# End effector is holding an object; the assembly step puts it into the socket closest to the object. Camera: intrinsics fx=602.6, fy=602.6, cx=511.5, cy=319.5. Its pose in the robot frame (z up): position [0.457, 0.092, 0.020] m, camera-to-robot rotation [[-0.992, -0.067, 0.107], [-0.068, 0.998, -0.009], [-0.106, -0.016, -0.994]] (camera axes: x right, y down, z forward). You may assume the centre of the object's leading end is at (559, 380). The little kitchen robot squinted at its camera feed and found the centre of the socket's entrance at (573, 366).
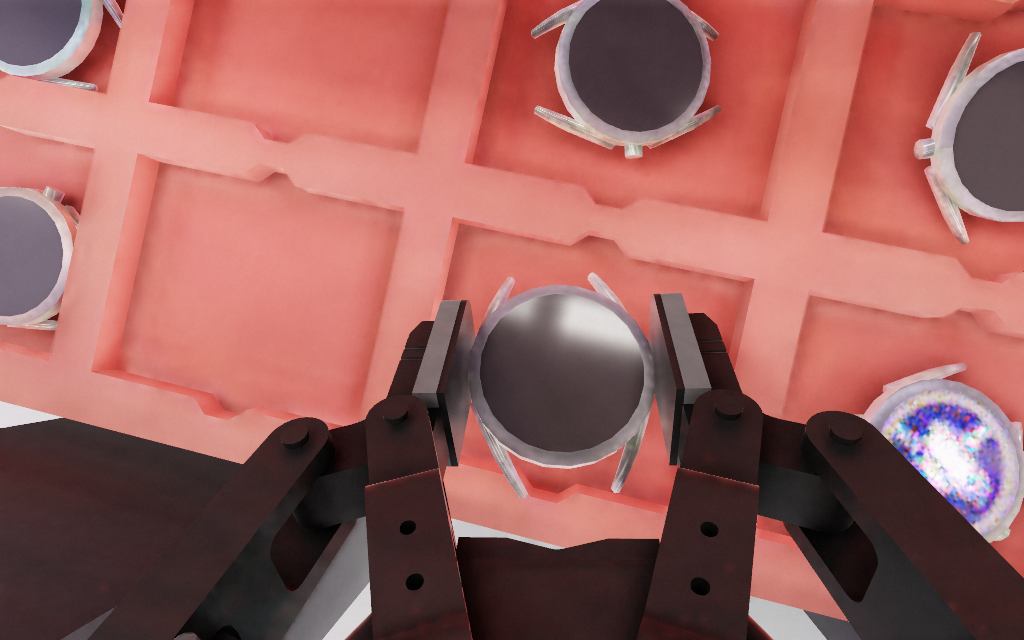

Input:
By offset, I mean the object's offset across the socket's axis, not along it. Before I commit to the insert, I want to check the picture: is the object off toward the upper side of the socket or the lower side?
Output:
It's off toward the lower side in the picture.

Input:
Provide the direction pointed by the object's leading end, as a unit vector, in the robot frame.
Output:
[0.06, 0.35, -0.93]

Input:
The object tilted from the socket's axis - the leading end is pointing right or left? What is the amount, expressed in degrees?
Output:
left, 5 degrees

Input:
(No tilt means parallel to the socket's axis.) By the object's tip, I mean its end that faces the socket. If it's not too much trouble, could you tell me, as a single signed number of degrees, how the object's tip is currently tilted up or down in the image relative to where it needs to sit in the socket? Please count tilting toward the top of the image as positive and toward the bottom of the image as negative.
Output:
-20°

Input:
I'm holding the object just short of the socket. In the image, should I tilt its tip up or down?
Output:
Up

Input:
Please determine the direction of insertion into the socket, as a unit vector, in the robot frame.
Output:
[0.00, 0.00, -1.00]
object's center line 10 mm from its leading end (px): (561, 369)
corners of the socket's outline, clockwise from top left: (455, 201), (759, 263), (698, 537), (397, 461)
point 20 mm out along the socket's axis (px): (572, 370)
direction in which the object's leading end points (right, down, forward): [0.01, 0.36, 0.93]

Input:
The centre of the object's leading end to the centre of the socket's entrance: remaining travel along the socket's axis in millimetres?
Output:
Hard to tell from nearly end-on: probably 10 to 29 mm. A side view would help.
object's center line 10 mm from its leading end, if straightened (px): (558, 384)
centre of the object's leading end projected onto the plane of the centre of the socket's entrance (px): (561, 374)
